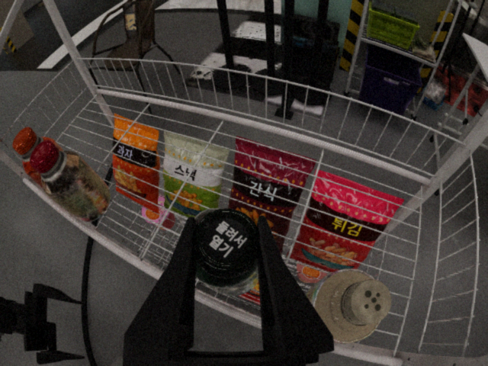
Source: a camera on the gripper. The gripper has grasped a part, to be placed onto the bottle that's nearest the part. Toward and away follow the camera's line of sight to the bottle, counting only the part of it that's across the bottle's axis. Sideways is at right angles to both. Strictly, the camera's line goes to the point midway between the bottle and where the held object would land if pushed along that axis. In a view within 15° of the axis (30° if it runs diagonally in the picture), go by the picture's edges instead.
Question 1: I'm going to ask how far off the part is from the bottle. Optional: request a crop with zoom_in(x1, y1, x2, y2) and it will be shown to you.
zoom_in(160, 170, 330, 340)
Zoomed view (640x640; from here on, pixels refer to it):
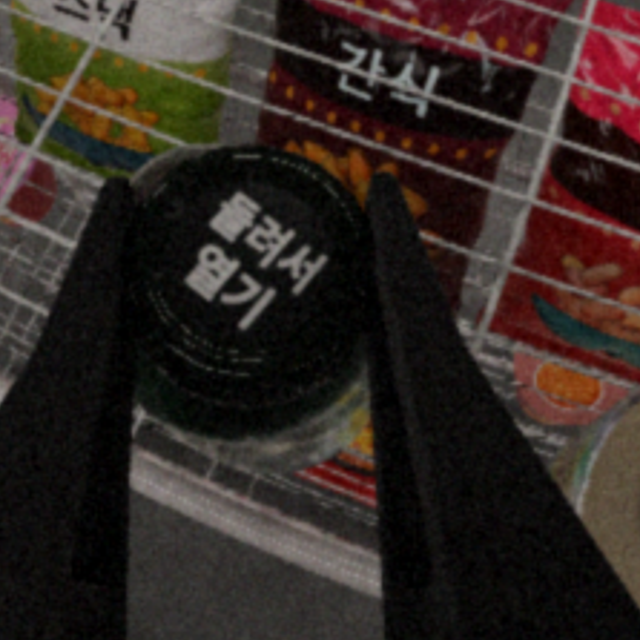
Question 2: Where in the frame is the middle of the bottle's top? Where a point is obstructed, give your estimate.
(197, 224)
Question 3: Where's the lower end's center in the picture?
(249, 289)
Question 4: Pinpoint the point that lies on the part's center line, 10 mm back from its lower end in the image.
(248, 272)
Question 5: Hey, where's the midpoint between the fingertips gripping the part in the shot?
(249, 192)
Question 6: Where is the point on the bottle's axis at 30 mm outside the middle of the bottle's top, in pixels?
(159, 156)
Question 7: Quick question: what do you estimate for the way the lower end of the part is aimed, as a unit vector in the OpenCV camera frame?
[-0.06, 0.49, 0.87]
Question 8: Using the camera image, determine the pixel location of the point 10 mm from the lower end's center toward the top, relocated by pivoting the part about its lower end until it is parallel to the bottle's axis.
(240, 271)
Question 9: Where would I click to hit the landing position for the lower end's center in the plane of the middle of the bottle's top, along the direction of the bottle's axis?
(259, 308)
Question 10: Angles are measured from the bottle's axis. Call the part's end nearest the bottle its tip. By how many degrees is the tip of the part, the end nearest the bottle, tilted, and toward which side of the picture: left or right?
6° to the left
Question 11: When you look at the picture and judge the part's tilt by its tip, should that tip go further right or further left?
The tip should go further right.
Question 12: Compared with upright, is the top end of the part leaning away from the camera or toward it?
toward
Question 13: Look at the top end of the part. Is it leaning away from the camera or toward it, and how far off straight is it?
Toward the camera, 4 degrees
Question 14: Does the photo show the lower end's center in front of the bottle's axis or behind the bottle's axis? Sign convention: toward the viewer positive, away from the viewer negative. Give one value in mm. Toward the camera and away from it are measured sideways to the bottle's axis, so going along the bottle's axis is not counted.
18.7
